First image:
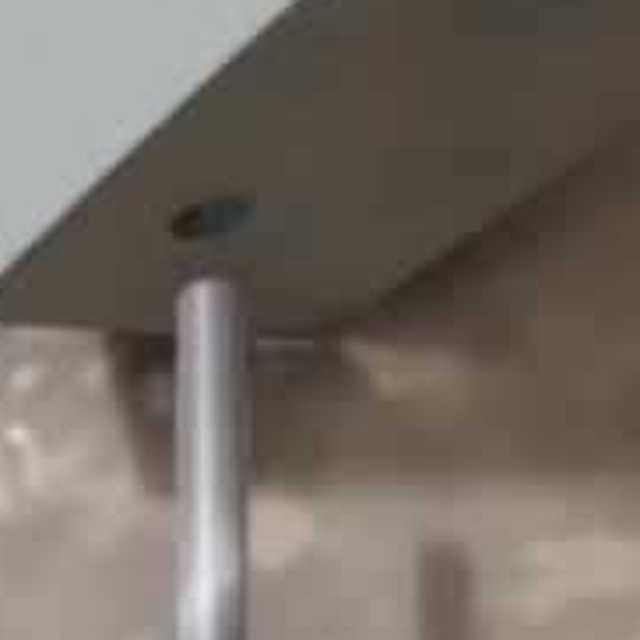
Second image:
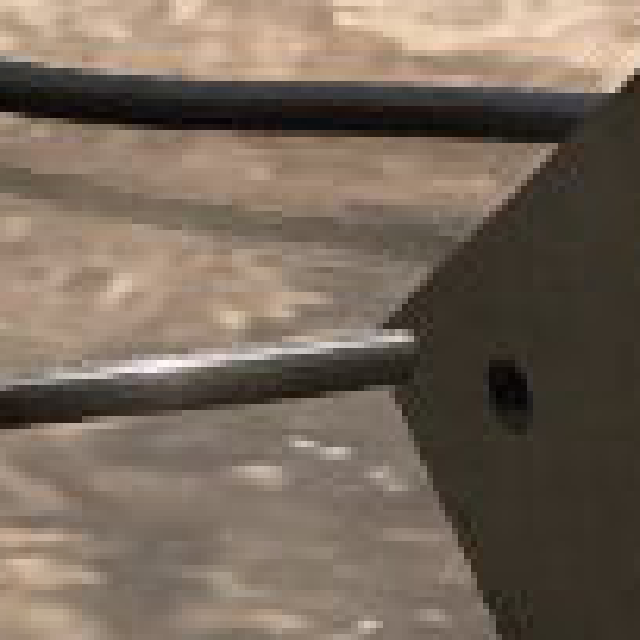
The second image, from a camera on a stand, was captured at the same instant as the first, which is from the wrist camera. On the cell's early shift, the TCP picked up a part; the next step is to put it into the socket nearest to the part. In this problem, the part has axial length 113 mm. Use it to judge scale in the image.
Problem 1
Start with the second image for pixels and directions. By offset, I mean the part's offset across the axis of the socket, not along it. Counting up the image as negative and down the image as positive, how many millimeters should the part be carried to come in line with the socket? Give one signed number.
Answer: +5.2 mm
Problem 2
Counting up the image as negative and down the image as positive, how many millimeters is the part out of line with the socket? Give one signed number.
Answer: -5.2 mm
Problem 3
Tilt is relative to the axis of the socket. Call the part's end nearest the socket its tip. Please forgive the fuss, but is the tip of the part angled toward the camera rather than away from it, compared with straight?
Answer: Yes
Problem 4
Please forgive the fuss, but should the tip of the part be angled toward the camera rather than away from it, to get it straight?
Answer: No
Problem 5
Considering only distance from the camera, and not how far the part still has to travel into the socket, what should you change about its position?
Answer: Move it farther from the camera
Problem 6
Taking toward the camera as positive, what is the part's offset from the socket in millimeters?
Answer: 1.6 mm
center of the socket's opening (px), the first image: (210, 218)
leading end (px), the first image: (210, 286)
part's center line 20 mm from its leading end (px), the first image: (215, 559)
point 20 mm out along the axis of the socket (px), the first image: (282, 462)
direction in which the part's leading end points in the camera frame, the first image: [-0.03, -0.97, 0.26]
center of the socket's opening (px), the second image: (509, 395)
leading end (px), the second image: (416, 355)
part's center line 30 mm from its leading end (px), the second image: (45, 399)
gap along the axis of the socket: 7.7 mm
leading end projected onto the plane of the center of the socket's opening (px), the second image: (499, 330)
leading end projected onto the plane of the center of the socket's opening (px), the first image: (182, 193)
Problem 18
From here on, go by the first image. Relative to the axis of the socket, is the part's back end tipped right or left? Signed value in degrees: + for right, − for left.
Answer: -14
